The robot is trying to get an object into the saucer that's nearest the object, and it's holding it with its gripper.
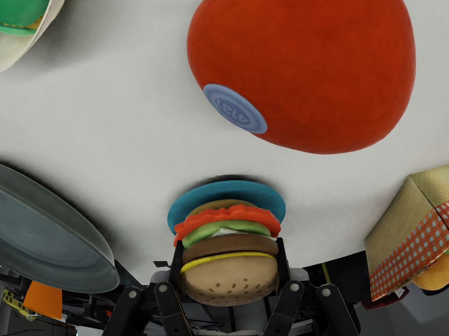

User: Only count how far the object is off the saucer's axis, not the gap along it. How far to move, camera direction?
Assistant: 7.9 mm away from the camera.

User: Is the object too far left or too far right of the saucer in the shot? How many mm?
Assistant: Left, 3.9 mm
